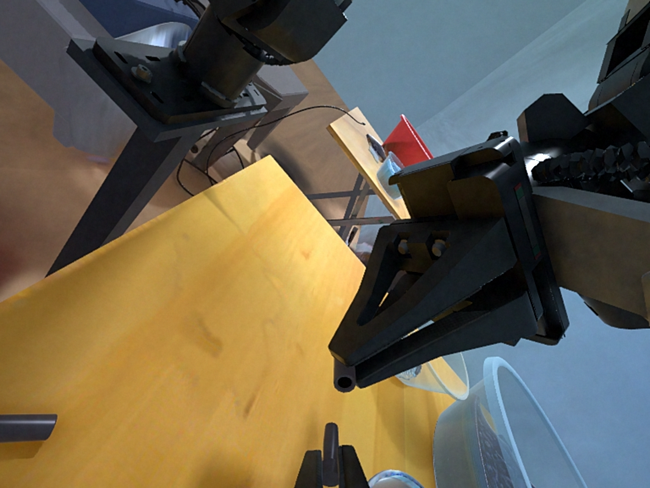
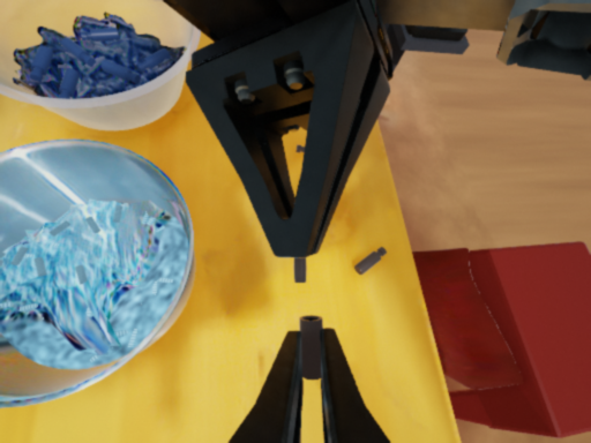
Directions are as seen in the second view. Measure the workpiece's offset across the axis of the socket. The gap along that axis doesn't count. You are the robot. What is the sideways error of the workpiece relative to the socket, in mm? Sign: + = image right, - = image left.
-3.8 mm
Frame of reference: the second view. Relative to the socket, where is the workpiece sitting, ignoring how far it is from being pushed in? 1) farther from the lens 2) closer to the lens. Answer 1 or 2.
1
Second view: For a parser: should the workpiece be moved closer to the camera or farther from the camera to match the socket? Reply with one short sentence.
It should be moved closer to the camera.
